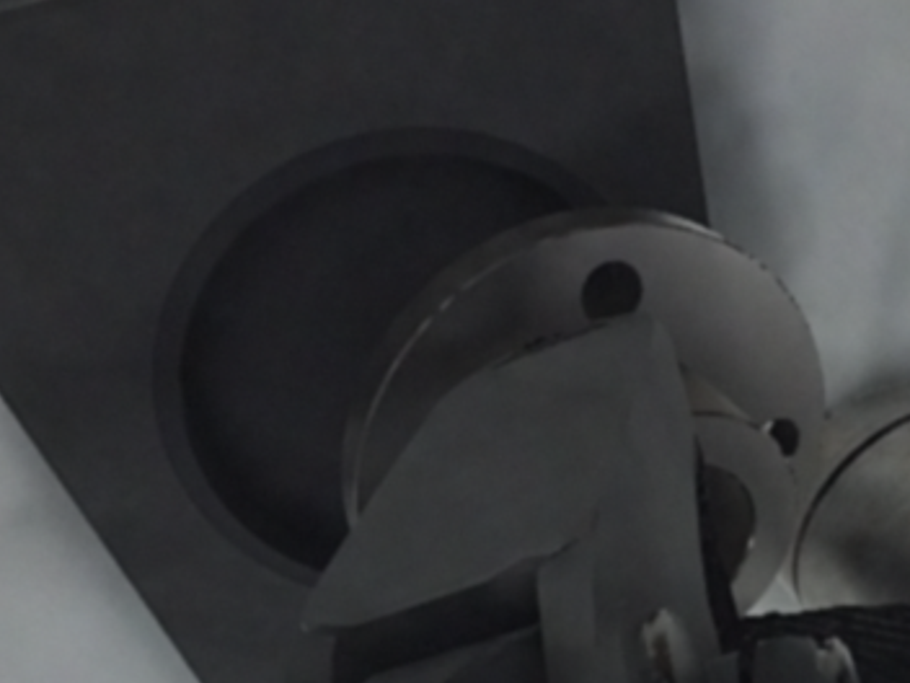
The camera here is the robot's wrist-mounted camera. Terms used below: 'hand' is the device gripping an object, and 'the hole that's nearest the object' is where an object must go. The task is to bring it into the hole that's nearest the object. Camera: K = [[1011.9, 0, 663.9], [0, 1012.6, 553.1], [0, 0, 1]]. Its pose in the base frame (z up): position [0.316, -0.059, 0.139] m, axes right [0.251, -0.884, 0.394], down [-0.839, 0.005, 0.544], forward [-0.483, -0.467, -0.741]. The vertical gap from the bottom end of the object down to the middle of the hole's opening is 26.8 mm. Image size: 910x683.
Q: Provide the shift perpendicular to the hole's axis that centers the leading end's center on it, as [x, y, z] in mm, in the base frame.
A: [-5.8, 11.6, 0.0]

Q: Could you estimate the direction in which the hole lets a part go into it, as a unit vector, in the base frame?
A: [0.00, 0.00, -1.00]

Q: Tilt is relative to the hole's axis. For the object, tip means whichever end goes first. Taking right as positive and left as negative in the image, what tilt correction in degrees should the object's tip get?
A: 2.5°

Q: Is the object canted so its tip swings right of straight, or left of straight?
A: Left

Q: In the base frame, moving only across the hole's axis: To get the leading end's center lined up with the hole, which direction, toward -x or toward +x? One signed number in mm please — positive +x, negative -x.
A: -5.8

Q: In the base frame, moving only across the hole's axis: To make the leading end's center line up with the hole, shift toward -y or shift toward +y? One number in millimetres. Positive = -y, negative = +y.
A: -11.6

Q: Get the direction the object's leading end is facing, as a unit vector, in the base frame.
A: [-0.03, 0.04, -1.00]

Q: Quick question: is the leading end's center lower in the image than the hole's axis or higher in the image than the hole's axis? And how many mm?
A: 2.4 mm higher

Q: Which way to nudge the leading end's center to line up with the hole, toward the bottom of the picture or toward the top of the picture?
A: down
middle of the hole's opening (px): (434, 394)
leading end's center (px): (591, 454)
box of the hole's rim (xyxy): [179, 153, 648, 585]
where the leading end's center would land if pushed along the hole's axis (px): (524, 361)
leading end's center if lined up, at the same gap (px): (487, 494)
